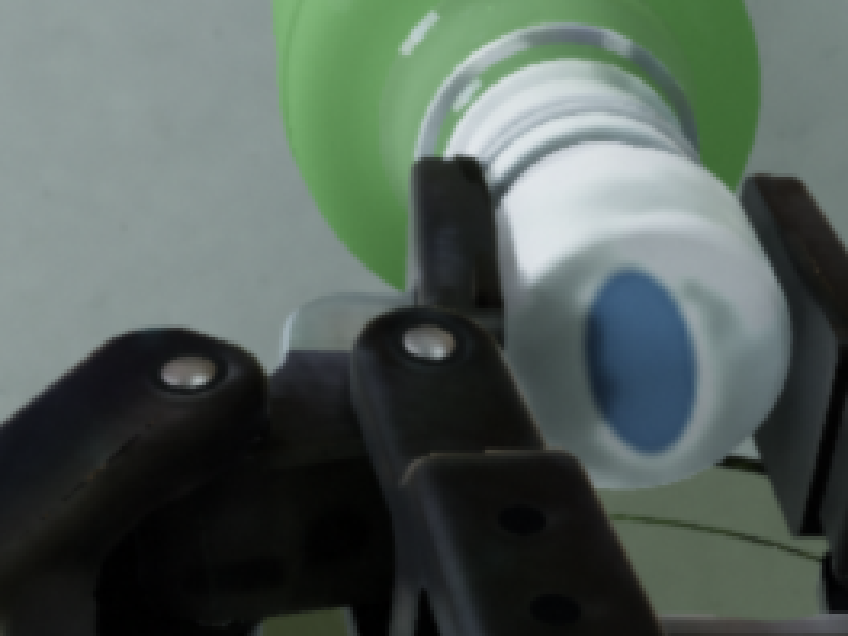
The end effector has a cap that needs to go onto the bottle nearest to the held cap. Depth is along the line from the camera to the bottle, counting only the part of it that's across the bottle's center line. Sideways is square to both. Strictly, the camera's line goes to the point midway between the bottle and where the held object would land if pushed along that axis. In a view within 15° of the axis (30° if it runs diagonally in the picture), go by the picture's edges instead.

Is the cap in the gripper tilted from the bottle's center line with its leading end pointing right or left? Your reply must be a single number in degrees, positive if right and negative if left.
3.8
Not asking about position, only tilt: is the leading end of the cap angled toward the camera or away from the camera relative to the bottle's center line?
Toward
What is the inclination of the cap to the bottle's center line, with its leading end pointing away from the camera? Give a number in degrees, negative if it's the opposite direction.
-2.5
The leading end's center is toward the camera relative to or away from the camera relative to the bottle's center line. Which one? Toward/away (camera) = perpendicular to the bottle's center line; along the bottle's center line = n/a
Away
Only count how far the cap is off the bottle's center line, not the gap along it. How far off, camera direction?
3 mm too far from the camera.
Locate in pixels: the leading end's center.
[615, 281]
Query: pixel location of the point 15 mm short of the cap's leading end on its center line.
[638, 354]
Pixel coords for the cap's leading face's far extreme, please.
[668, 392]
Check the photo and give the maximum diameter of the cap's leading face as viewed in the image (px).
292 px
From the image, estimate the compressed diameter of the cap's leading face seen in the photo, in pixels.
255 px
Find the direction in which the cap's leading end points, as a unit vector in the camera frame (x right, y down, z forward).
[-0.01, -0.39, 0.92]
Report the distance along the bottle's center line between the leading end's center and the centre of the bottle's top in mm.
4 mm
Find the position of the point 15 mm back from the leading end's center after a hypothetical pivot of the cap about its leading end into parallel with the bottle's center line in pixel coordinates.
[645, 344]
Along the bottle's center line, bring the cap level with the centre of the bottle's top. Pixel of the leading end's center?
[608, 267]
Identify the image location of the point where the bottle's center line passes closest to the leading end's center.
[602, 256]
